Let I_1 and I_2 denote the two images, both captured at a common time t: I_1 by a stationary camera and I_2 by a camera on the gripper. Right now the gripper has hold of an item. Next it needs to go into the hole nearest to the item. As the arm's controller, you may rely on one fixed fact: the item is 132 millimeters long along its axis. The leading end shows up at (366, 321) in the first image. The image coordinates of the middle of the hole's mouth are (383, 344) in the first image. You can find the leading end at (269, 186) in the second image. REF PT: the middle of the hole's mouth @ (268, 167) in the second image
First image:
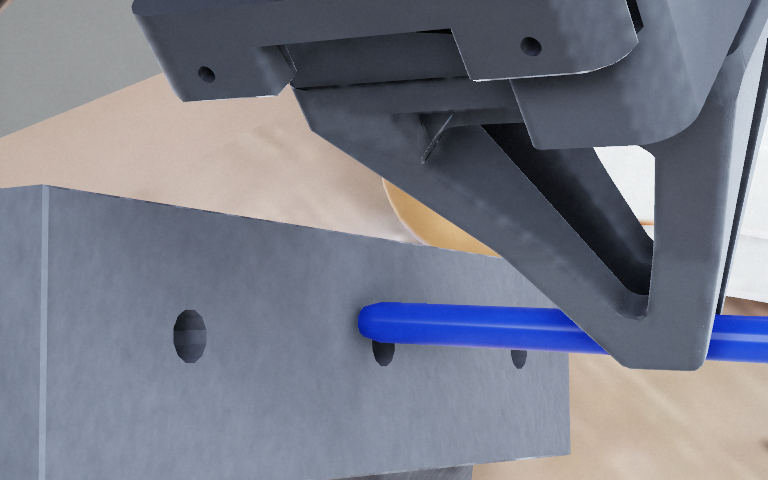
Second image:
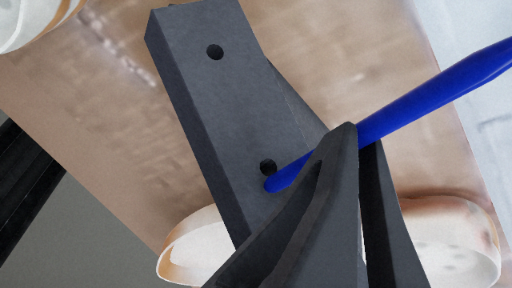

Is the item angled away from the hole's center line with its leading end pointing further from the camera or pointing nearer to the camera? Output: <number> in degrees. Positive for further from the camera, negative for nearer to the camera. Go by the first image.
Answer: 1
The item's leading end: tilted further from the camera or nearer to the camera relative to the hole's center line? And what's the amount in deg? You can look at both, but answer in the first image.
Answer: 1° further
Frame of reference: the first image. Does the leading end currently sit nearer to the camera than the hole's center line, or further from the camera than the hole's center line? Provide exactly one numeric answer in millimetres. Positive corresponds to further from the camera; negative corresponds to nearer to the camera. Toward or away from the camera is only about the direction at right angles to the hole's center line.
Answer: -8
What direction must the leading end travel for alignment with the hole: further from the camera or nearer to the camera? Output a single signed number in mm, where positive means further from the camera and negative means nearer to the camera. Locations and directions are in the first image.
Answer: 8
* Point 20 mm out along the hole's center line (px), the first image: (474, 341)
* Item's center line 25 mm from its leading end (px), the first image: (481, 326)
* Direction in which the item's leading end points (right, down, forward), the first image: [-0.86, -0.01, 0.52]
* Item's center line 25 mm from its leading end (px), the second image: (297, 170)
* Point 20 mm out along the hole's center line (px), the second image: (286, 154)
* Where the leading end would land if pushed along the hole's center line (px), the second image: (268, 186)
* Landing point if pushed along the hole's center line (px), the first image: (361, 321)
